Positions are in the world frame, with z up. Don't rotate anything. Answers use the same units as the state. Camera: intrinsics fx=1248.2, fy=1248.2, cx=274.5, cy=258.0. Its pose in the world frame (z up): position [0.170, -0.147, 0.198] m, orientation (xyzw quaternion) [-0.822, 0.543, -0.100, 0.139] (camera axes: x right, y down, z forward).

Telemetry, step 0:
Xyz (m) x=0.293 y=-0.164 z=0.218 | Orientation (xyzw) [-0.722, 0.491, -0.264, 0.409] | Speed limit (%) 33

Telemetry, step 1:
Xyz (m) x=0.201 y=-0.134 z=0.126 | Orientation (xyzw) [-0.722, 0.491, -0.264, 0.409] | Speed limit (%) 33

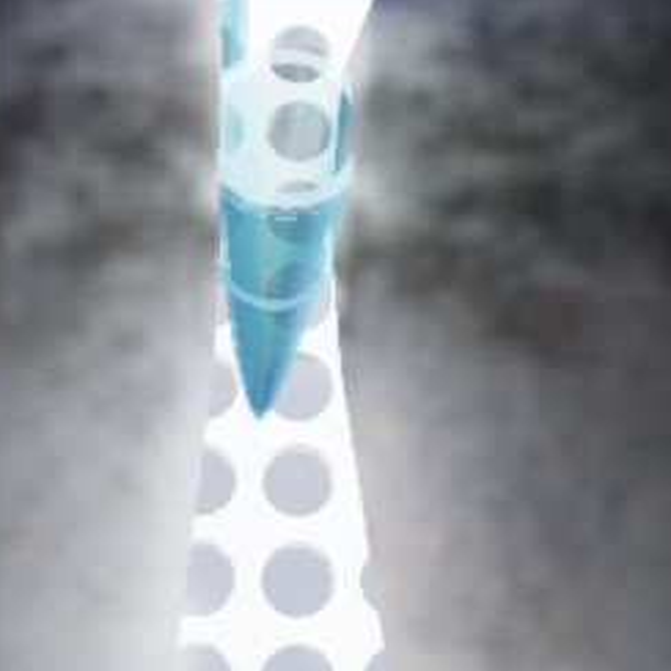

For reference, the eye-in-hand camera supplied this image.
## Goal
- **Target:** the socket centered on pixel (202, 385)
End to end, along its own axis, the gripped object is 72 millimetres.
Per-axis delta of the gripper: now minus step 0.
x=-0.092 y=0.030 z=-0.092
